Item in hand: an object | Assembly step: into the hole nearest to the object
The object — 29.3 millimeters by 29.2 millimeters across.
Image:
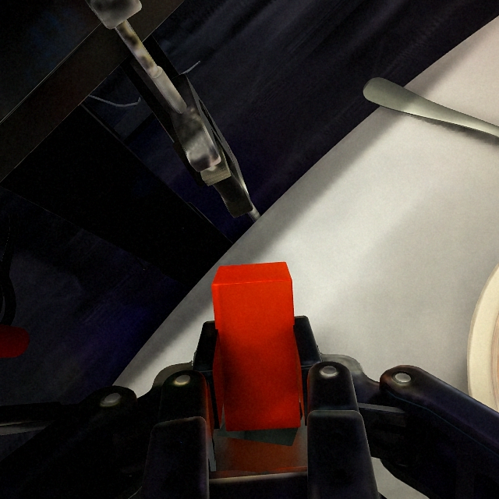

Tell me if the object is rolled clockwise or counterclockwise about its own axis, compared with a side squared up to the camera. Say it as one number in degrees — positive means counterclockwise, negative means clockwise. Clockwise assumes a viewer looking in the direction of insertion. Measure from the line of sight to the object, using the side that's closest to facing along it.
-2
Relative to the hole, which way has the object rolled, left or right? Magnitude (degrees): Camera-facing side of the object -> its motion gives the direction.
right, 17 deg
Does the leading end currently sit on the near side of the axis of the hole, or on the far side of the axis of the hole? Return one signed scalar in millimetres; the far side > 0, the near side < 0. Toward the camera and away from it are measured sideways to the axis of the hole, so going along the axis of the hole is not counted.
4.9
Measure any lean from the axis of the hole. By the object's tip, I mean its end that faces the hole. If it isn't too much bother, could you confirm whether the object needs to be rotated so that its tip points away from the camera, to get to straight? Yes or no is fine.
No
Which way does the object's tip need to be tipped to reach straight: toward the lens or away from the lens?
Toward the lens, by 3°.
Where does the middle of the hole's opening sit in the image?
(263, 418)
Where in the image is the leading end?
(262, 408)
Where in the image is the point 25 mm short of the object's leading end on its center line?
(258, 353)
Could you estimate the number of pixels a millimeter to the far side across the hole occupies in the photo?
1.4
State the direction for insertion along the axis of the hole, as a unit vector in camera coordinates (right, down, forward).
[0.07, 0.99, 0.14]
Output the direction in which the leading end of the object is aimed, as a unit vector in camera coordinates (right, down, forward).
[0.08, 0.98, 0.19]
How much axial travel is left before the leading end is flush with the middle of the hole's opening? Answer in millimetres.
1.7 mm
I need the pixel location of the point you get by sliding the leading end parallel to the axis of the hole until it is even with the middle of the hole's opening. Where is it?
(263, 411)
